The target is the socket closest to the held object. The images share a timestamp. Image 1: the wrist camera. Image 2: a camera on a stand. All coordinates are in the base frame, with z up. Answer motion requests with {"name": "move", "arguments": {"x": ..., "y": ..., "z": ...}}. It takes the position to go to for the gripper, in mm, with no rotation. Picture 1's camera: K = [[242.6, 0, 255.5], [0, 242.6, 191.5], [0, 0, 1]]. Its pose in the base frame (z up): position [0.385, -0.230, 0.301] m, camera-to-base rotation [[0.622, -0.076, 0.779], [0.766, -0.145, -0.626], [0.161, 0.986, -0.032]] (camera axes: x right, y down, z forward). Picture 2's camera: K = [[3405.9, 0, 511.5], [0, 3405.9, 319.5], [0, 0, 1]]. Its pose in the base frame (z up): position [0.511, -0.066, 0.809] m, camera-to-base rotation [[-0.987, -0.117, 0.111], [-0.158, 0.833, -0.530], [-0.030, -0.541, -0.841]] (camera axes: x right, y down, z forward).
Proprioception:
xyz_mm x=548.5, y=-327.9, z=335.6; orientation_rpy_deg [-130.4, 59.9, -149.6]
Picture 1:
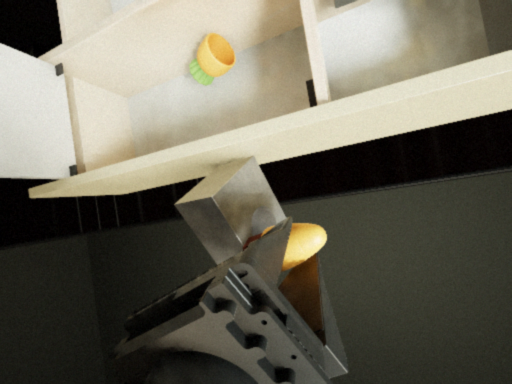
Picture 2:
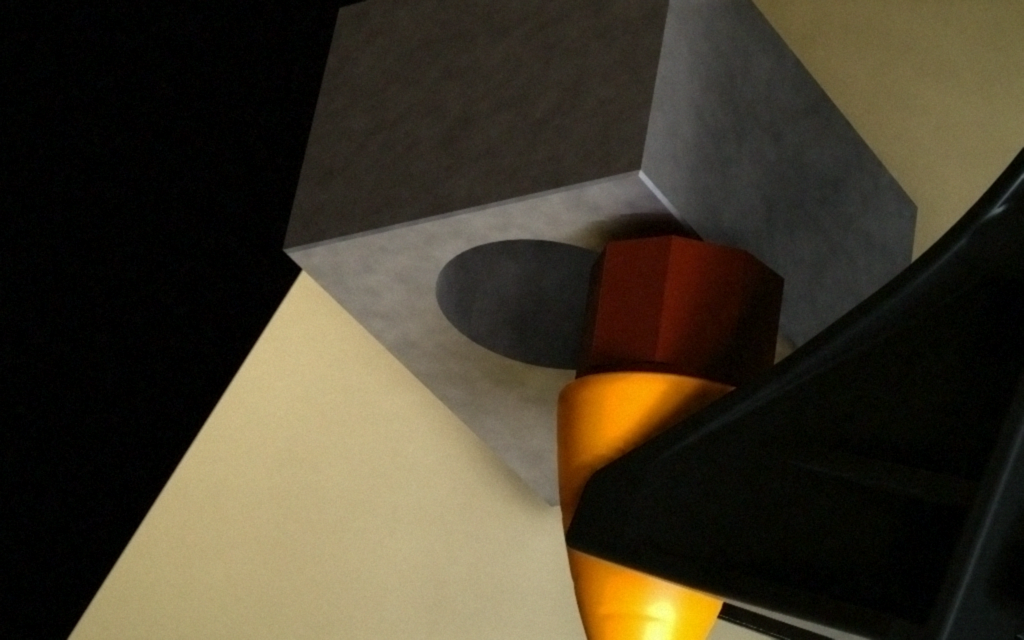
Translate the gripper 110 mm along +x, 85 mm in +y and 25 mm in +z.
{"name": "move", "arguments": {"x": 658.5, "y": -242.9, "z": 360.6}}
